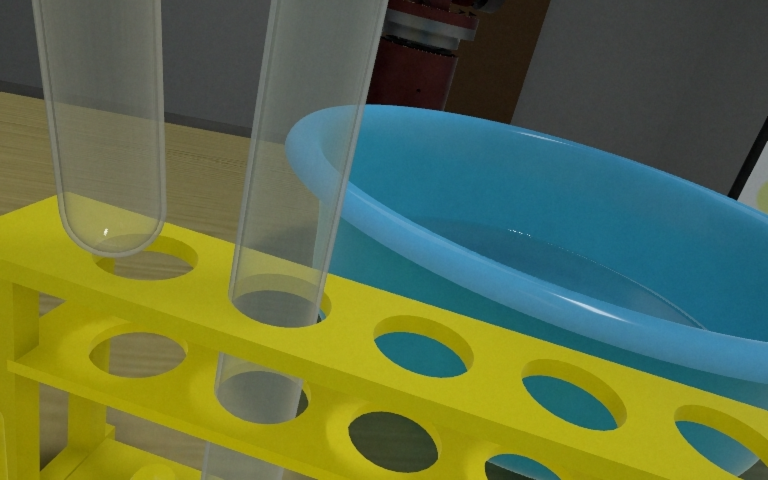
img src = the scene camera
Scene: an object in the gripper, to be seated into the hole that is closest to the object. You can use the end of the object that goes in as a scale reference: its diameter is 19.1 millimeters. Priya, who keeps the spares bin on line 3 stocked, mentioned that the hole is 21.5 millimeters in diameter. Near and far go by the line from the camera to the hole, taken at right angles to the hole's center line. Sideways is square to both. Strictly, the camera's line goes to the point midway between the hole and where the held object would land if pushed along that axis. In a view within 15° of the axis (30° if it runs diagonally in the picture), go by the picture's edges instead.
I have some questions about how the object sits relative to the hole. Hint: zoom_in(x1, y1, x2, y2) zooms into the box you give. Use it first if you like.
zoom_in(0, 0, 440, 440)
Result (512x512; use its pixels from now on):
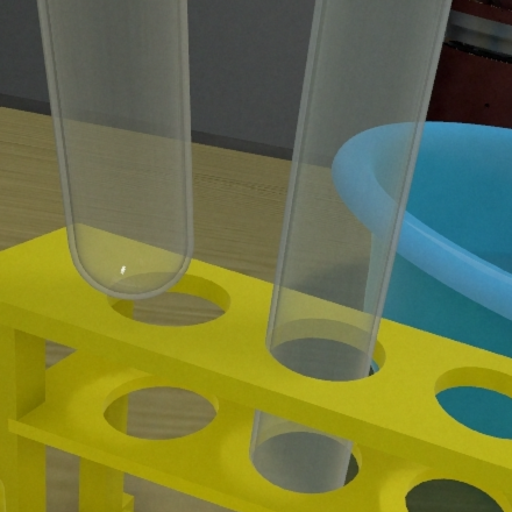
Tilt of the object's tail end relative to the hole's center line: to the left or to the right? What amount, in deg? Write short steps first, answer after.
Leading end at [137, 292]
30 mm back along its center line: [124, 129]
If it were straight, that would be at [146, 128]
The difference has a component of 21.6 px to the left
At about 6.93 px/mm, that's 21.6 / 6.93 = 3.1 mm
Its tail end leans asin(3.1 / 30) = 6° that way, so its leading end points to the right
Answer: 6° left
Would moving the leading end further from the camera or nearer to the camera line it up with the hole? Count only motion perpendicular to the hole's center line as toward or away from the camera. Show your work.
Leading end at [137, 292], hole at [170, 297]
Gap along the axis ≈ 2.4 mm
Pushed straight in, it lands at [136, 303]
Its miss has a component of 8.2 px nearer to the camera
Scale that way ≈ 2.56 px/mm
Offset = 8.2 / 2.56 = 3.2 mm
Answer: further
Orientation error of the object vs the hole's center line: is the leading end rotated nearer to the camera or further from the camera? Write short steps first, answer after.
If it were straight, the object would be seen about 62° from end-on
It's seen about 59° from end-on
Its tail end leans 62 - 59 = 3° nearer to the camera, so its leading end points further from the camera
Answer: further
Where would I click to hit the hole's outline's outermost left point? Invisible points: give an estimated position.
[106, 294]
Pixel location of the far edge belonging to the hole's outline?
[171, 272]
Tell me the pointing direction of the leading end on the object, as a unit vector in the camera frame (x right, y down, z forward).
[-0.15, 0.87, 0.47]
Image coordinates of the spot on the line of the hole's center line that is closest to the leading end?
[171, 285]
